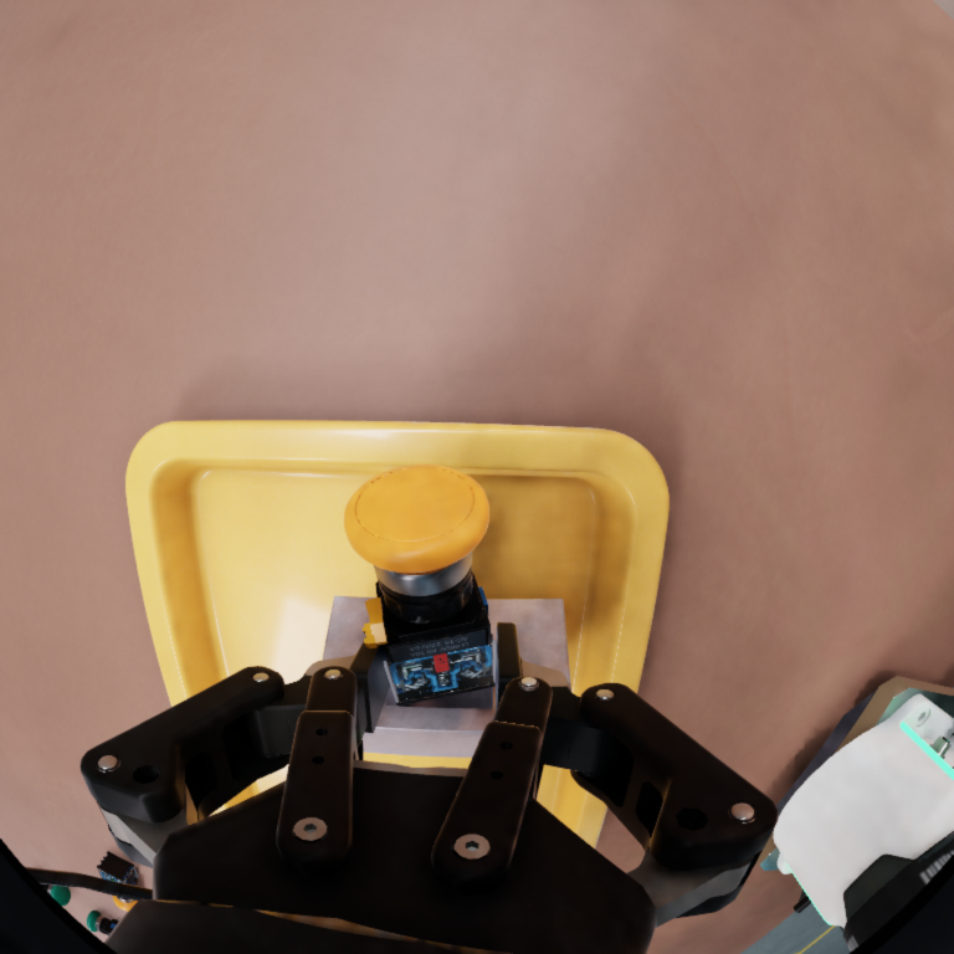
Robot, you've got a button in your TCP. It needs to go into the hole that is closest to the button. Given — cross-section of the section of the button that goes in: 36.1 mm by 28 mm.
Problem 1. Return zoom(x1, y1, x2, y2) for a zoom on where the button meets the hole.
zoom(260, 420, 610, 770)
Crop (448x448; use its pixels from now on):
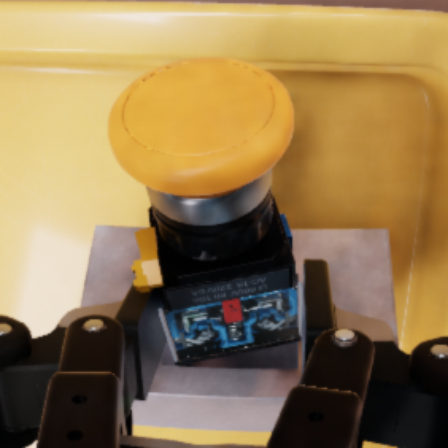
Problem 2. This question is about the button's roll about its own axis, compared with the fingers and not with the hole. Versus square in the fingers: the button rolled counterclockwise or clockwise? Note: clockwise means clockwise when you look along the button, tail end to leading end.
Counterclockwise
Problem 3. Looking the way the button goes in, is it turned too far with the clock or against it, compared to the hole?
Against it
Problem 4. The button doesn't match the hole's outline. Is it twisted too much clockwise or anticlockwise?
anticlockwise
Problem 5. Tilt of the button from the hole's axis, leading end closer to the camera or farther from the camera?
Closer
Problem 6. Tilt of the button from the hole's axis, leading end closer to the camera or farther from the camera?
Closer
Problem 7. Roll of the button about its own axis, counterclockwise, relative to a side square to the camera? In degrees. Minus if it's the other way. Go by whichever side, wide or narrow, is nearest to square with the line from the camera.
3
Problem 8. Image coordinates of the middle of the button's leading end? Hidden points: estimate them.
(230, 313)
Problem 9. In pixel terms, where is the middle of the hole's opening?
(231, 319)
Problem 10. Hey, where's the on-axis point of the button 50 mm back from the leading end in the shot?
(211, 195)
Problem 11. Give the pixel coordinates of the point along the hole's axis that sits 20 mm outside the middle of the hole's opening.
(225, 292)
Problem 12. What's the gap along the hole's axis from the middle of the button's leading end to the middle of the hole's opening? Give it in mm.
4 mm
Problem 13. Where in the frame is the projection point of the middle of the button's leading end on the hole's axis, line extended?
(230, 314)
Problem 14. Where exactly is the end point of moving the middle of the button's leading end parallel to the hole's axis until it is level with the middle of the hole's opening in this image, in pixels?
(231, 318)
